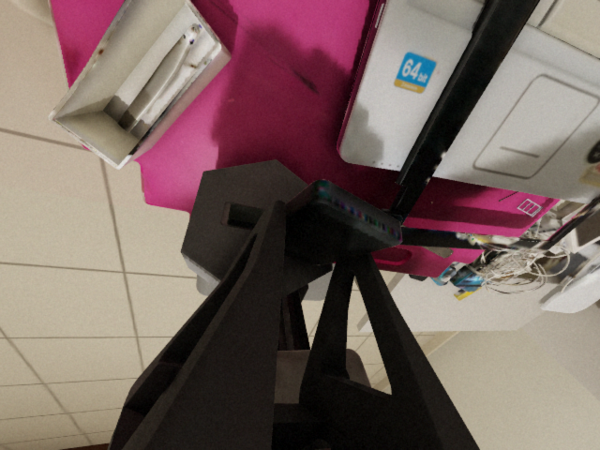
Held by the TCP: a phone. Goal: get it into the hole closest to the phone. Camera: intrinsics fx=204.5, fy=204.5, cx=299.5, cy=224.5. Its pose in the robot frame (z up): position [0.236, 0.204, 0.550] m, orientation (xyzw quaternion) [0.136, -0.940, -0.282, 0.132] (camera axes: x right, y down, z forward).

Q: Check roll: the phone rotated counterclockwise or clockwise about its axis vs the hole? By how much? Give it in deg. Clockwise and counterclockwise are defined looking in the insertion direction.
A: 6° clockwise
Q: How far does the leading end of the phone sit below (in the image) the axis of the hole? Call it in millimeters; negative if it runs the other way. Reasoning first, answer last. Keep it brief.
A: Leading end at (289, 249), hole at (270, 221)
Gap along the axis ≈ 5.2 mm
Pushed straight in, it lands at (286, 251)
Its miss has a component of 27.7 px down in the image
Scale that way ≈ 1.62 px/mm
Offset = 27.7 / 1.62 = 17.1 mm
Final answer: +17.1
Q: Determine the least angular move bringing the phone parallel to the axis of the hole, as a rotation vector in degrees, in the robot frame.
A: [1, 6, 9]
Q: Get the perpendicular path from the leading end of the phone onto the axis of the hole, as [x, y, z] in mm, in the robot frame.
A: [11.0, -9.0, -14.1]
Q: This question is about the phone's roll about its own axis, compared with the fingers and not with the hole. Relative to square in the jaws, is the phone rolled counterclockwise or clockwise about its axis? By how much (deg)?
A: 2° counterclockwise
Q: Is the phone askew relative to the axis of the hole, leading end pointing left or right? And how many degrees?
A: 11° left
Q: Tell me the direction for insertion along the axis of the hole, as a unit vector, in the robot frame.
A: [0.00, 0.84, -0.54]
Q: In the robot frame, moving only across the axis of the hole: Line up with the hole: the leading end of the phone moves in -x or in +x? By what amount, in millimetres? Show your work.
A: Move right ≈ -10.4 mm, along [-1.00, -0.02, -0.03]
Move down in the image ≈ -17.1 mm, along [-0.03, 0.54, 0.84]
x: -10.4 × -1.0 + -17.1 × -0.03 = 10.9 mm
Final answer: 10.9 mm +x
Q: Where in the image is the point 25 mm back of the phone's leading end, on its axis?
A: (316, 236)
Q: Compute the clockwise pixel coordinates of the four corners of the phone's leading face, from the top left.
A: (256, 229), (319, 252), (317, 266), (252, 245)
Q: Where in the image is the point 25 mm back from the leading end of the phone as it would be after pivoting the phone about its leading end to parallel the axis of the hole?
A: (307, 233)
